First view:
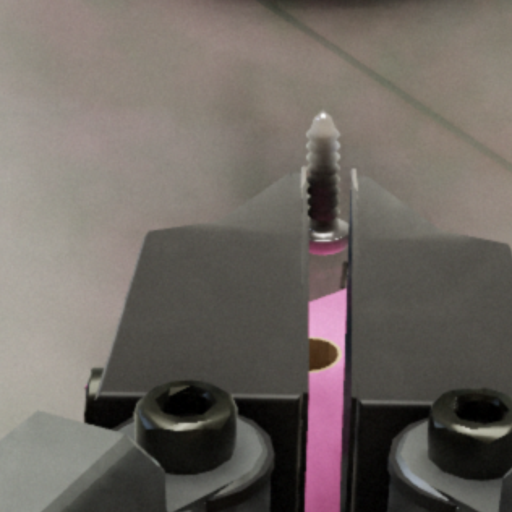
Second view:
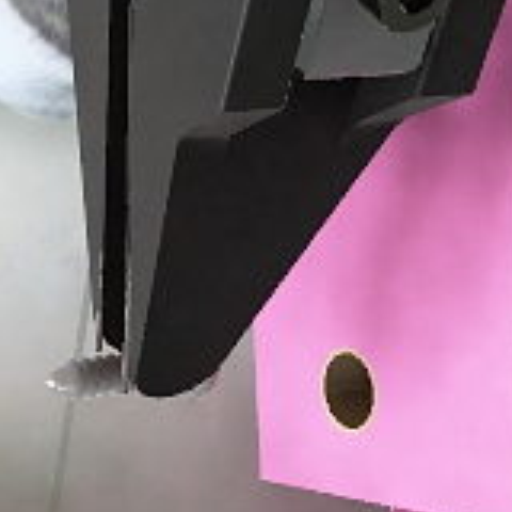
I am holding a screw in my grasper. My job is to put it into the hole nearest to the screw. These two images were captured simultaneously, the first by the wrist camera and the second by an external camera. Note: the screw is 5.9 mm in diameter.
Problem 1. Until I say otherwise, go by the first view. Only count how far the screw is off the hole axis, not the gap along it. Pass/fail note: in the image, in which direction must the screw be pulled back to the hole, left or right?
Left
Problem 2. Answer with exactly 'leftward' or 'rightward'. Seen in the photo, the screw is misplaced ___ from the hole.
rightward
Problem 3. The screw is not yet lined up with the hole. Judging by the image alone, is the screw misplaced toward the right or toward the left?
Toward the right
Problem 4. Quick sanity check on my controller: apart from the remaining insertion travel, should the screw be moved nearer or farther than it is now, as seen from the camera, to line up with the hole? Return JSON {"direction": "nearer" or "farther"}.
{"direction": "farther"}
